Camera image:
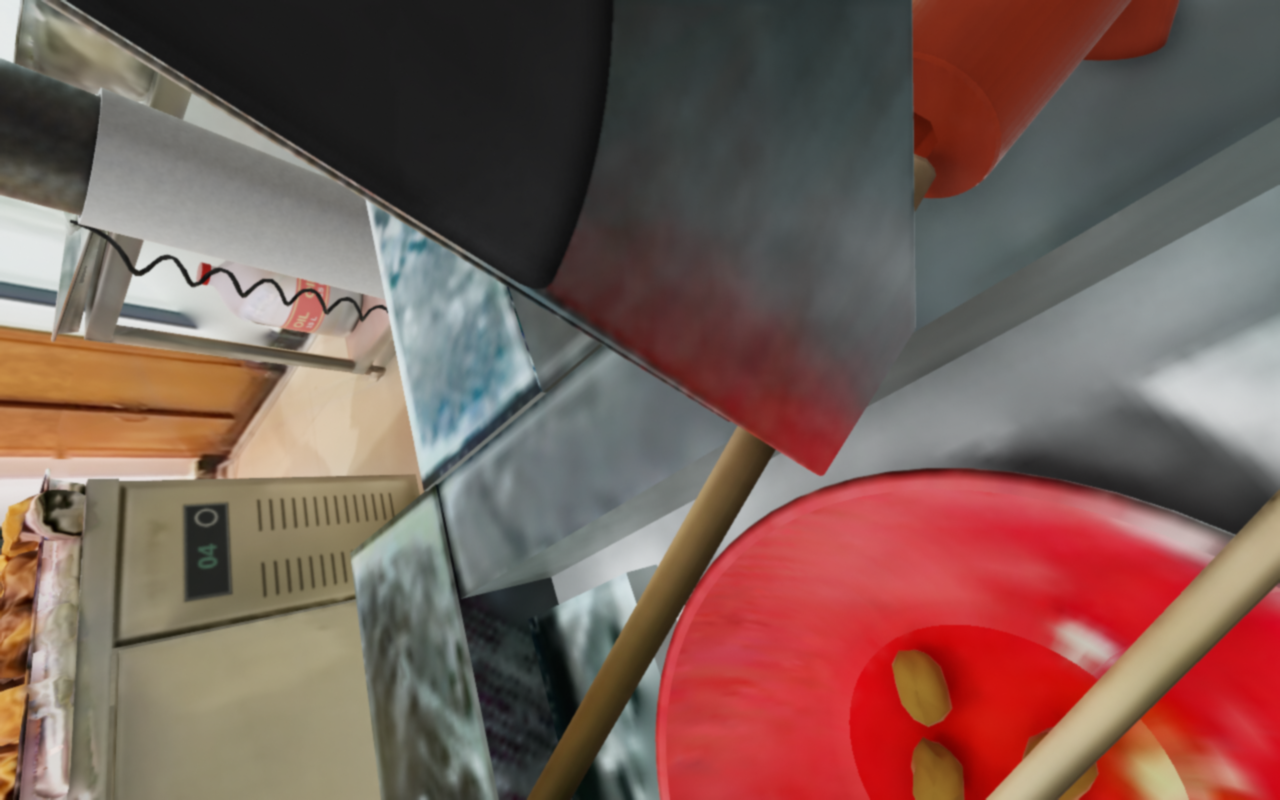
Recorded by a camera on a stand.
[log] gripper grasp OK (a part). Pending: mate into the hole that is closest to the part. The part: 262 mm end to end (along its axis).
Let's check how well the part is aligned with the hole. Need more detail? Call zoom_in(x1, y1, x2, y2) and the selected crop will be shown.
zoom_in(850, 90, 1020, 260)
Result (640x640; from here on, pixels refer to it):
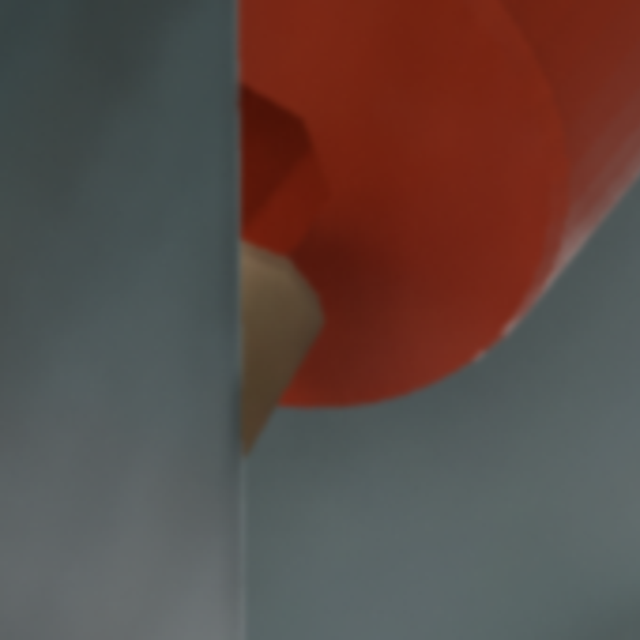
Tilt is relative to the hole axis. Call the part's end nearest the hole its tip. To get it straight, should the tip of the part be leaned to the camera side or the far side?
Lean it 10° to the far side.
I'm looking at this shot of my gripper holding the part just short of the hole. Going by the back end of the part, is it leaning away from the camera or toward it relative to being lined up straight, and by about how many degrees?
Away from the camera, 10°
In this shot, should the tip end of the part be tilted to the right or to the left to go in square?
It should be tilted to the right.
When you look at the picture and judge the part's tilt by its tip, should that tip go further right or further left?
The tip should go further right.
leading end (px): (243, 272)
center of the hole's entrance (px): (221, 169)
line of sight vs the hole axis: 52 degrees
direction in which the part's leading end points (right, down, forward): [0.47, -0.87, -0.12]
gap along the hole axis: 2.4 mm
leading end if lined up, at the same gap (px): (177, 221)
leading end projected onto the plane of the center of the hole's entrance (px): (287, 219)
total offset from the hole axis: 2.9 mm
